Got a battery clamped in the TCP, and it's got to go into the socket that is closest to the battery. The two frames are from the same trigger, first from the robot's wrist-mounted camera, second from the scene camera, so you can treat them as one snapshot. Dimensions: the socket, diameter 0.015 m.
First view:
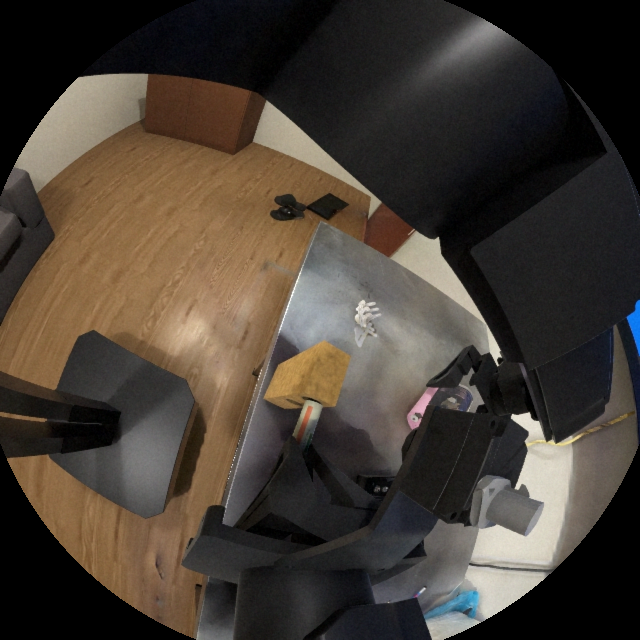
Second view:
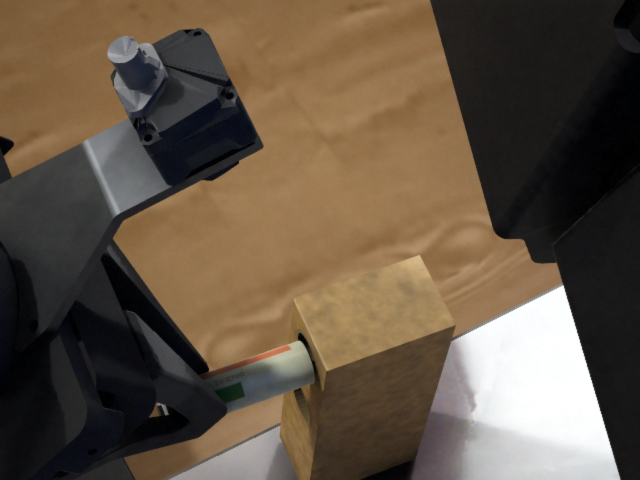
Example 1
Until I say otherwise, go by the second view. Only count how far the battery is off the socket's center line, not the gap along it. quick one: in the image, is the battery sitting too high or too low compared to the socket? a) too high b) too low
b

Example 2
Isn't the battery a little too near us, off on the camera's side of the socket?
Yes

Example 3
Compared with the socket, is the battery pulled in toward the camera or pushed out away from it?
Pulled in
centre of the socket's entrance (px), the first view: [311, 400]
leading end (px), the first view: [314, 402]
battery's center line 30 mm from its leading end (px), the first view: [301, 438]
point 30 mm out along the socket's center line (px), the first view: [297, 436]
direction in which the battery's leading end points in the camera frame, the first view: [0.31, -0.78, 0.54]
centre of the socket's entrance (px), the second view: [307, 355]
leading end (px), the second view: [308, 361]
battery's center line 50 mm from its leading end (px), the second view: [158, 413]
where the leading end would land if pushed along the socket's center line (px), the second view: [310, 360]
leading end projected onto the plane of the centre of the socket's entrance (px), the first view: [314, 401]
